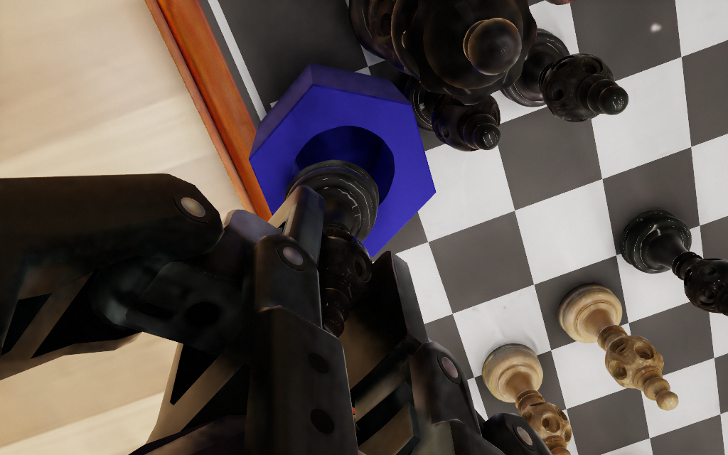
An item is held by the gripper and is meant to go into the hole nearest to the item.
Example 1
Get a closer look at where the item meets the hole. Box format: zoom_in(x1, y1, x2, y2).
zoom_in(170, 50, 520, 400)
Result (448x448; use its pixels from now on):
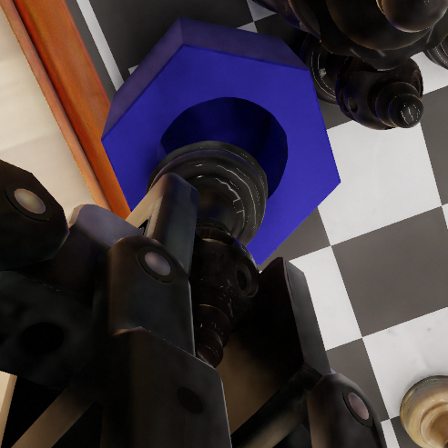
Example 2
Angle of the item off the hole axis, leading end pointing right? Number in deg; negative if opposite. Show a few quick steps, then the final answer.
Leading end at [208, 197]
50 mm back along its center line: [204, 300]
If it were straight, that would be at [223, 296]
The difference has a component of 19.5 px left
At about 5.53 px/mm, that's 19.5 / 5.53 = 3.5 mm
Its back end leans asin(3.5 / 50) = 4° that way, so its leading end points right
=> +4
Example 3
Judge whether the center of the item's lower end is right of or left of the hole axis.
Left
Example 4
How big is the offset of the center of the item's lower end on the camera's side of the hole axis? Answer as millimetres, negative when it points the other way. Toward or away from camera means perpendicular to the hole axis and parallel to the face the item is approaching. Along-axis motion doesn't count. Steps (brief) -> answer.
Leading end at [208, 197], hole at [224, 162]
Gap along the axis ≈ 4.6 mm
Pushed straight in, it lands at [207, 191]
Its miss has a component of 25.3 px away from the camera
Scale that way ≈ 3.8 px/mm
Offset = 25.3 / 3.8 = 6.7 mm
=> -6.7
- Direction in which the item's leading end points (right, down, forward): [-0.03, -0.41, 0.91]
